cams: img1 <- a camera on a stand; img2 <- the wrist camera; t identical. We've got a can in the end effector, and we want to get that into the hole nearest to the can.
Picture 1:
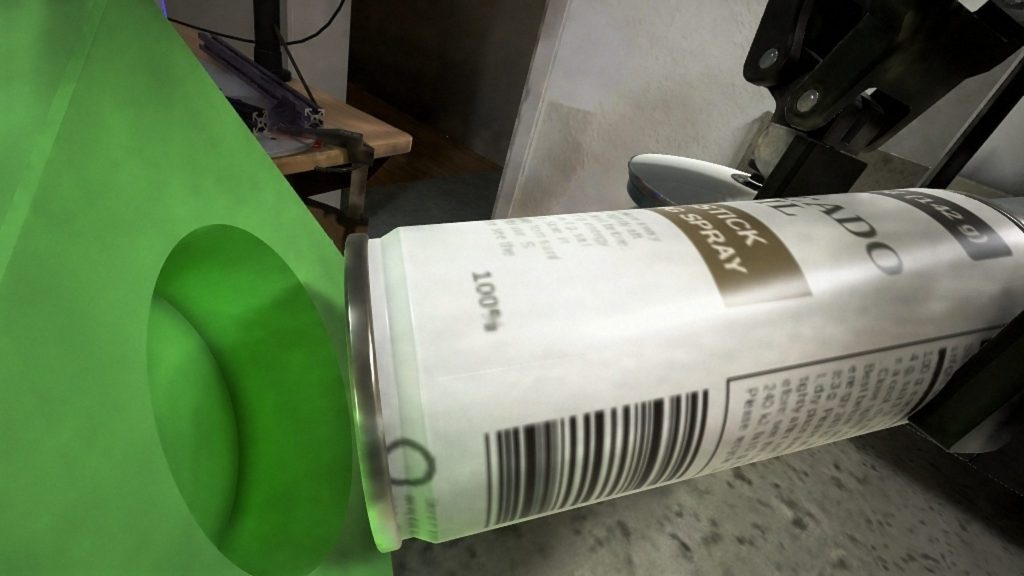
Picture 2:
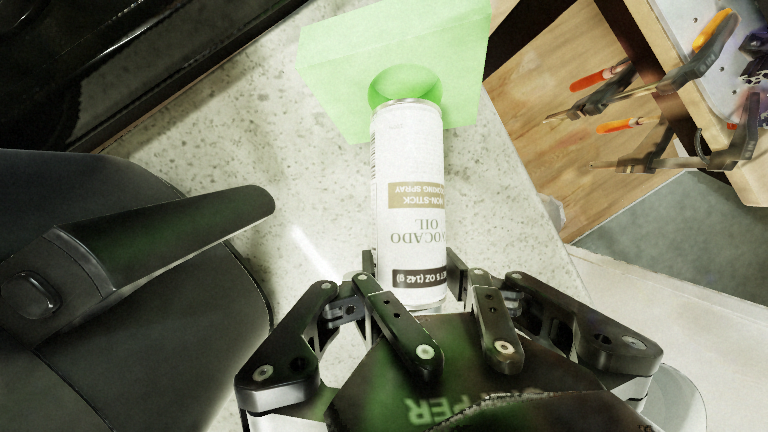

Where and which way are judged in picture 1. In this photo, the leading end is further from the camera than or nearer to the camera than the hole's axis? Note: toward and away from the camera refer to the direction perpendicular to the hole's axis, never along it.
Further
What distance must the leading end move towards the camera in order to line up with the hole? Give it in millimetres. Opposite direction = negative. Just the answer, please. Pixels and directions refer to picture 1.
5.3
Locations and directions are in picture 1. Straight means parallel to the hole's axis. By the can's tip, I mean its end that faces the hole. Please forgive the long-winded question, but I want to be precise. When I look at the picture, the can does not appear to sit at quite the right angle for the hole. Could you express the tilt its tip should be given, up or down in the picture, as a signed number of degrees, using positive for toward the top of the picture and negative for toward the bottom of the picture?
-9°
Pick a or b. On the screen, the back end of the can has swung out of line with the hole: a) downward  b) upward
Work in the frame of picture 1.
a
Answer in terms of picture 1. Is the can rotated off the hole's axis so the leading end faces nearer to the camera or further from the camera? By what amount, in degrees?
12° nearer
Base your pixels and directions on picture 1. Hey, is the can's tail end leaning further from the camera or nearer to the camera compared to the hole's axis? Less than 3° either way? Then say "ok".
Further
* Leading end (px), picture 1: (366, 384)
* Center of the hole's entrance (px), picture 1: (282, 388)
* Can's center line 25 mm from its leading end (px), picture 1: (508, 361)
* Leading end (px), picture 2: (405, 117)
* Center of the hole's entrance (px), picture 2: (404, 98)
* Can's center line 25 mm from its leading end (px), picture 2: (406, 150)
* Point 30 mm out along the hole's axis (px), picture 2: (405, 133)
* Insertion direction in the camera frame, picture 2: [0.01, -0.95, 0.30]
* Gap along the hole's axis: 11.1 mm
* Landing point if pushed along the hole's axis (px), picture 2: (405, 104)
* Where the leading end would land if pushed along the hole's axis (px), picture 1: (302, 404)
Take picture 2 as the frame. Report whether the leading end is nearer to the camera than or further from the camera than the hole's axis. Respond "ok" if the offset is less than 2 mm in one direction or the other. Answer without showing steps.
Further
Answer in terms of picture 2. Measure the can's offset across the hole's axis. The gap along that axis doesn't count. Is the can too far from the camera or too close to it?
Too far from the camera, by 6.3 mm.
